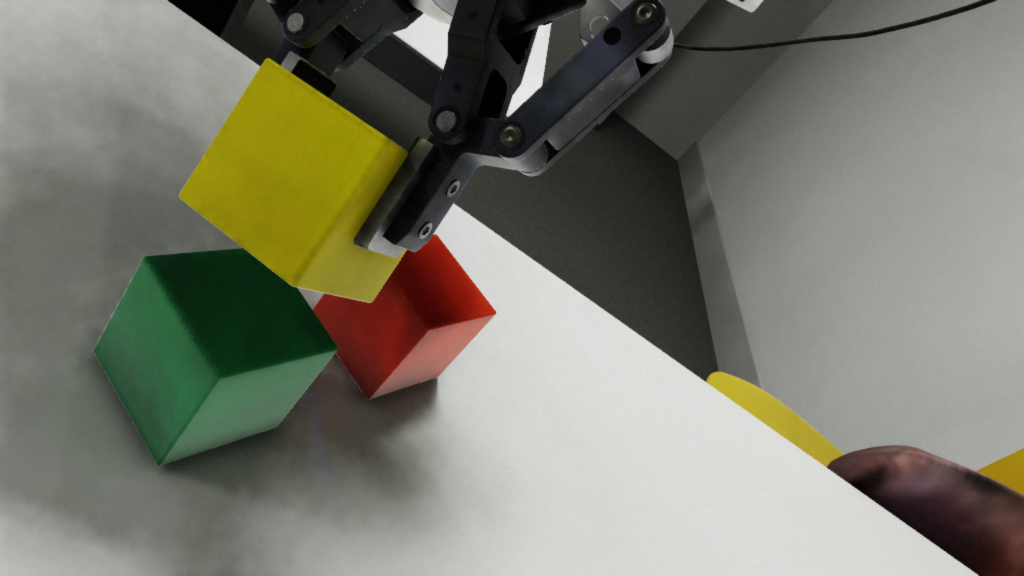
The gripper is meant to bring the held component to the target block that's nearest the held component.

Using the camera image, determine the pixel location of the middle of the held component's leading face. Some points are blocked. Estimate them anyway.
[280, 254]
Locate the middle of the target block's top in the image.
[246, 304]
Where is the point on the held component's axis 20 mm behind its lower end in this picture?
[314, 201]
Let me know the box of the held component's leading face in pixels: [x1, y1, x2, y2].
[175, 196, 372, 304]
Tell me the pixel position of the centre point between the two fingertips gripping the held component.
[308, 211]
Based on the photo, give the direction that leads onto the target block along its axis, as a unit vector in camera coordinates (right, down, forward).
[-0.59, 0.65, 0.48]
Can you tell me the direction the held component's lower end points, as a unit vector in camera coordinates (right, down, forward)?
[-0.56, 0.83, 0.06]
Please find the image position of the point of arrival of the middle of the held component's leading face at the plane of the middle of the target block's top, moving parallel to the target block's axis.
[247, 303]
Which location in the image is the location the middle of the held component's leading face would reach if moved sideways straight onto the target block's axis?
[280, 254]
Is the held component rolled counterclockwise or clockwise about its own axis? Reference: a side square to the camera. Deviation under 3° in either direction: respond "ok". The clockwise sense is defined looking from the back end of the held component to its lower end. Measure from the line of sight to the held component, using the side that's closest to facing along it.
clockwise
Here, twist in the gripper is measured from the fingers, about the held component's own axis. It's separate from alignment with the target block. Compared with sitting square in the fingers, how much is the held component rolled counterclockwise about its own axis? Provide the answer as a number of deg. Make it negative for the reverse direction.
0
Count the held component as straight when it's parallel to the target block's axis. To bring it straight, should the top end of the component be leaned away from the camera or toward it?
Lean it 26 degrees toward the camera.
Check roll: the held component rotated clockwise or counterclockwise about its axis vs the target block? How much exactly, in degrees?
5° counterclockwise
